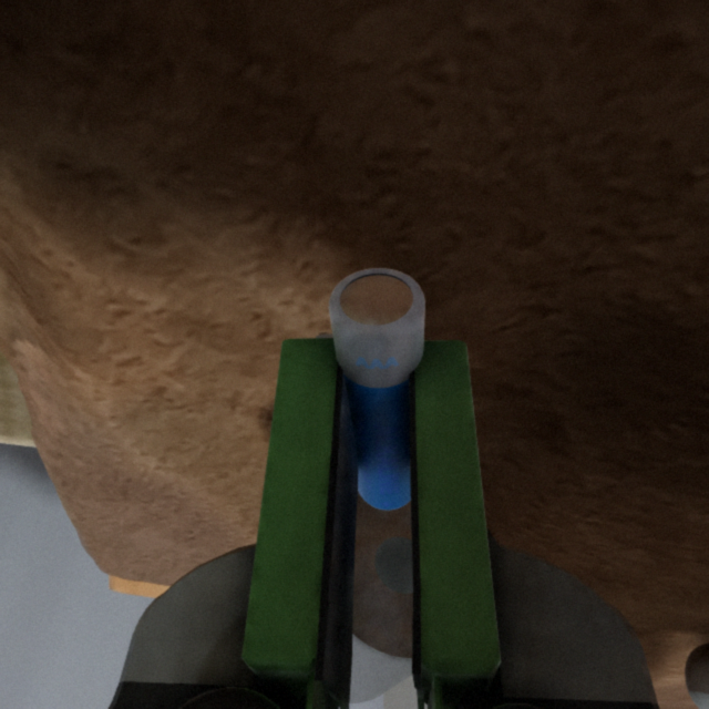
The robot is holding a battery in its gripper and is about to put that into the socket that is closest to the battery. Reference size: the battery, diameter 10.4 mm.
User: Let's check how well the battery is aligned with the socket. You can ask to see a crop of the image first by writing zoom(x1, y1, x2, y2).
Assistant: zoom(160, 300, 550, 690)
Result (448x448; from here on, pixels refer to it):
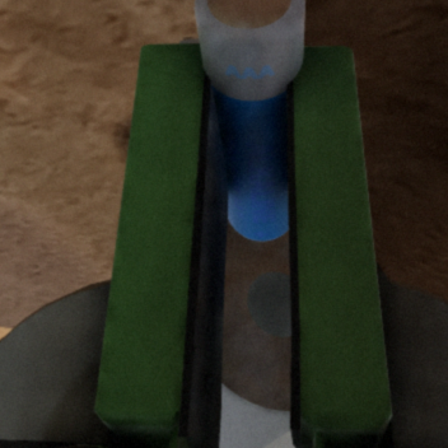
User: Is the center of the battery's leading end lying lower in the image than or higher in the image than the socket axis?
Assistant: higher
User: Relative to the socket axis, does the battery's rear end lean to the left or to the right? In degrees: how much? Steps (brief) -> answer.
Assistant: Leading end at [262, 212]
30 mm back along its center line: [254, 90]
If it were straight, that would be at [337, 88]
The difference has a component of 79.9 px to the left
At about 8.66 px/mm, that's 79.9 / 8.66 = 9.2 mm
Its rear end leans asin(9.2 / 30) = 18° that way, so its leading end points to the right
Answer: 18° left
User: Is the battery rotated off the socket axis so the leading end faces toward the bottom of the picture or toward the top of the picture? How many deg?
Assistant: 2° up
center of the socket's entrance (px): [278, 303]
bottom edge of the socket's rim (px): [280, 337]
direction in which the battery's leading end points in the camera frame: [0.07, 0.63, 0.77]
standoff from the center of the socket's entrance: 22.7 mm
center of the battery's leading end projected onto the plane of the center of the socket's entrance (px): [225, 272]
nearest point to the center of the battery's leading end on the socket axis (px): [325, 247]
